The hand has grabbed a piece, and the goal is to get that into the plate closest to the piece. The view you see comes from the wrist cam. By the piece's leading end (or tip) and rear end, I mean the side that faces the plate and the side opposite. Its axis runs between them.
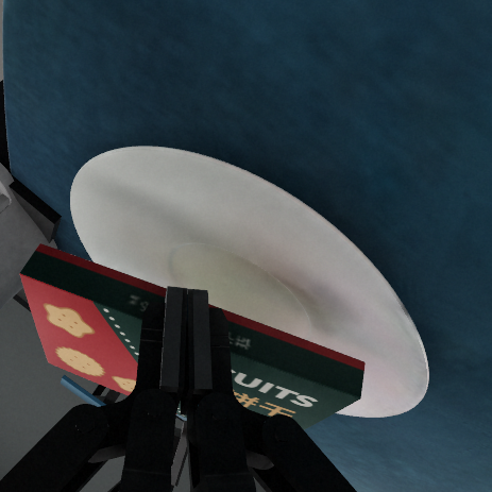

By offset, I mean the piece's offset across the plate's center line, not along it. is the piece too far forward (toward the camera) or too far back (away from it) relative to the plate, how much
too far forward, 14.6 mm

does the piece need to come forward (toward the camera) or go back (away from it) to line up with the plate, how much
back, 14.6 mm

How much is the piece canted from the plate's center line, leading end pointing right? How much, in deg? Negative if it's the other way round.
-11

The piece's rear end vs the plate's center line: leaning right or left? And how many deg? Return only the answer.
Right, 11°

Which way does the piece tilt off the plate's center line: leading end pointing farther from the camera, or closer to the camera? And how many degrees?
Farther, 11°

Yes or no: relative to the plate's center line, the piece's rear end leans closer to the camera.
Yes
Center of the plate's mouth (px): x=230, y=317
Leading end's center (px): x=182, y=349
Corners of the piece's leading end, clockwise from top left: x=36, y=236, x=364, y=361, x=282, y=423, x=60, y=339
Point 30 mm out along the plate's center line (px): x=202, y=362
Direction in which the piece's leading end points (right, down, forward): [0.28, -0.81, 0.52]

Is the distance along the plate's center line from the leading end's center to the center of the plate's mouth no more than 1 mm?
No
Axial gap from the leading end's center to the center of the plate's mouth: 33.6 mm
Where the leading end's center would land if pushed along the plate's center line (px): x=217, y=295
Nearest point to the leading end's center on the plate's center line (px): x=198, y=368
